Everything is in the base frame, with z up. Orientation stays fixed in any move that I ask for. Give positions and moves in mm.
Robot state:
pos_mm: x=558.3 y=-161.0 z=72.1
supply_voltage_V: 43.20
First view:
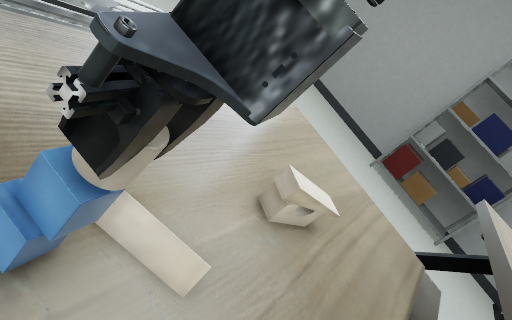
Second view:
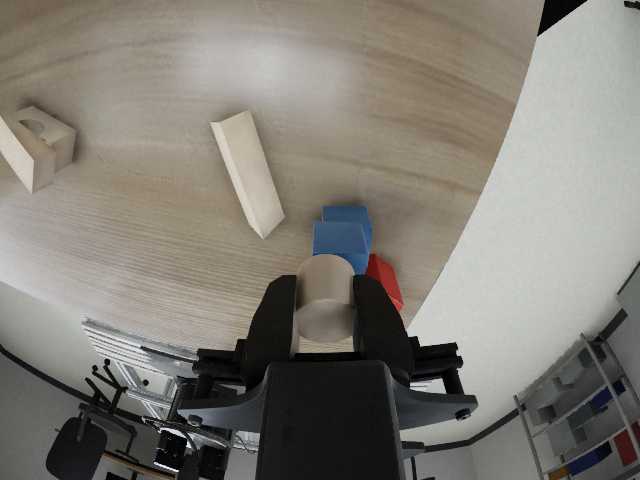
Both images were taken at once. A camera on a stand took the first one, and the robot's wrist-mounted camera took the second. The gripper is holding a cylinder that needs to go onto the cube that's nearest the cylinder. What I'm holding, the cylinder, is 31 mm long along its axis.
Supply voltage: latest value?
43.20 V
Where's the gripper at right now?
x=558.3 y=-161.0 z=72.1
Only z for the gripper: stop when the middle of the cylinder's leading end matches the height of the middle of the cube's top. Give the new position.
x=558.3 y=-161.0 z=69.5
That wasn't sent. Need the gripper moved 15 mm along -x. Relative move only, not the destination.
x=-15.0 y=0.0 z=0.0
